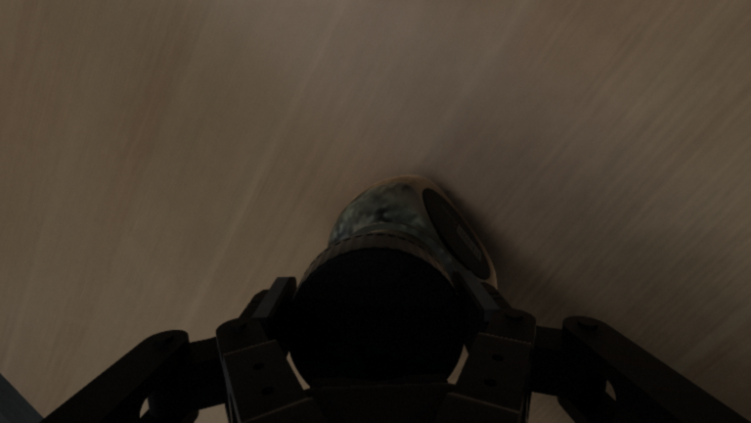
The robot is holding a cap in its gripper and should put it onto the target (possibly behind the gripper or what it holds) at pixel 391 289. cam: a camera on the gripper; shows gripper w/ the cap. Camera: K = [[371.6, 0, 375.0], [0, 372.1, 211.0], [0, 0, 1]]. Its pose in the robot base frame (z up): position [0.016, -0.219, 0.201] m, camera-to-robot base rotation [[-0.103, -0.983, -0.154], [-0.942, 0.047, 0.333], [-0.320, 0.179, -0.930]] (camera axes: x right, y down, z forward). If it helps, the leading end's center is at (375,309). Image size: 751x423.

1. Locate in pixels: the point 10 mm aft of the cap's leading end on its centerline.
(376,320)
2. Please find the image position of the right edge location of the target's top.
(460,298)
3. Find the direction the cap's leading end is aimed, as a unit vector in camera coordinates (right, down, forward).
[-0.02, -0.18, 0.98]
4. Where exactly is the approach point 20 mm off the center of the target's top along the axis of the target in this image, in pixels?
(377,307)
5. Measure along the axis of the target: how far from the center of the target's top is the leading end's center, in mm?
21.7 mm
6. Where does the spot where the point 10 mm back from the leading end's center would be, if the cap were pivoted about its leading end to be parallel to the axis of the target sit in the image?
(367,320)
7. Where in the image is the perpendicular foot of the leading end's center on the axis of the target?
(375,309)
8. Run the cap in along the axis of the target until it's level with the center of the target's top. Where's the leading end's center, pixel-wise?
(390,289)
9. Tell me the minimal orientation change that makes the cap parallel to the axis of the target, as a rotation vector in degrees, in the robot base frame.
[-20, 2, 0]
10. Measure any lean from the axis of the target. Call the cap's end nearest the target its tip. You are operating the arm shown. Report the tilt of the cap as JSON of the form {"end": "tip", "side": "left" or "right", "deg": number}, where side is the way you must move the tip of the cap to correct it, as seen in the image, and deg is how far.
{"end": "tip", "side": "right", "deg": 20}
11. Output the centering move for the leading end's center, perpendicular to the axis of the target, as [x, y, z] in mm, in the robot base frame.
[-0.1, -0.1, 0.0]
